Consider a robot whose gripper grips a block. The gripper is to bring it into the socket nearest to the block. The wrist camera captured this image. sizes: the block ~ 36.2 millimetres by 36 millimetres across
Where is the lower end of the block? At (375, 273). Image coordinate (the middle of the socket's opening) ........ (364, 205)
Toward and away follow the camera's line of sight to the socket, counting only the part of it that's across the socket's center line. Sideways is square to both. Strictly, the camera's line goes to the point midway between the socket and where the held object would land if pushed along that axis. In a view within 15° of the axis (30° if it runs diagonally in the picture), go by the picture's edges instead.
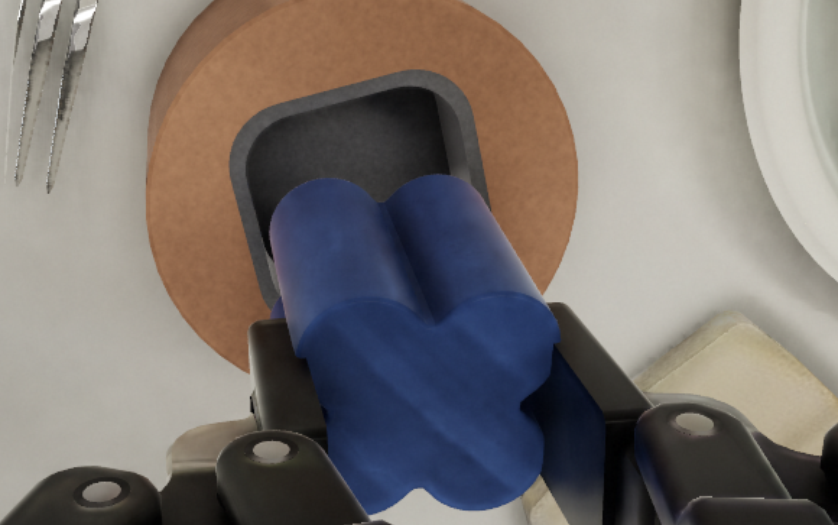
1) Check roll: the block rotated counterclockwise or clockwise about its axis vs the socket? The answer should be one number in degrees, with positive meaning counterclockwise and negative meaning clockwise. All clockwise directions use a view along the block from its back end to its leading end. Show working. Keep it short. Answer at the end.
Across its leading end, its midline runs from (268, 277) to (481, 269)
Matched to the socket, that would run from (271, 299) to (481, 247)
So it's rolled about 14° clockwise
=> -14

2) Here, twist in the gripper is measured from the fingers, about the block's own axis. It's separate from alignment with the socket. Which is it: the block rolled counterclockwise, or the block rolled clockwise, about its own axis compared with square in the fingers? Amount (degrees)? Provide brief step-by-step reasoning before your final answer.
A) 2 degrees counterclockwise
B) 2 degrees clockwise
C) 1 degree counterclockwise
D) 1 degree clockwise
Across its leading end, its midline runs from (268, 277) to (481, 269)
Square in the fingers, that would run from (268, 280) to (482, 266)
So it's rolled about 2° clockwise
=> B

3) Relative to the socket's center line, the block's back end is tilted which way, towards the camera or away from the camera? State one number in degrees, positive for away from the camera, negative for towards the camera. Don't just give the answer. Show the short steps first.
Leading end at (375, 273)
30 mm back along its center line: (412, 373)
If it were straight, that would be at (413, 353)
The difference has a component of 19.0 px away from the camera
At about 6.22 px/mm, that's 19.0 / 6.22 = 3.1 mm
Its back end leans asin(3.1 / 30) = 6° that way, so its leading end points towards the camera
=> +6

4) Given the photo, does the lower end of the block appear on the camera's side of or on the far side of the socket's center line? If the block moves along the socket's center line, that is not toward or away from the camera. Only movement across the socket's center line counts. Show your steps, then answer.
Leading end at (375, 273), socket at (364, 205)
Gap along the axis ≈ 10.6 mm
Pushed straight in, it lands at (365, 250)
Its miss has a component of 41.2 px away from the camera
Scale that way ≈ 5.33 px/mm
Offset = 41.2 / 5.33 = 7.7 mm
=> far side

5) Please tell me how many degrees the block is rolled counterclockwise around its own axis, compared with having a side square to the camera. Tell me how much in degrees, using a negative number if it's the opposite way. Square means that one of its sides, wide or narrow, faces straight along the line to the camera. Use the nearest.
-20

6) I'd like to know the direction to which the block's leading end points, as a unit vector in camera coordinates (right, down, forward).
[-0.08, -0.43, 0.90]

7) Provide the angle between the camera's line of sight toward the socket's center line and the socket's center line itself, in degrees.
21 degrees

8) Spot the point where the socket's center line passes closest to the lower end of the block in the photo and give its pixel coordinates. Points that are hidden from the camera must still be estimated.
(375, 225)
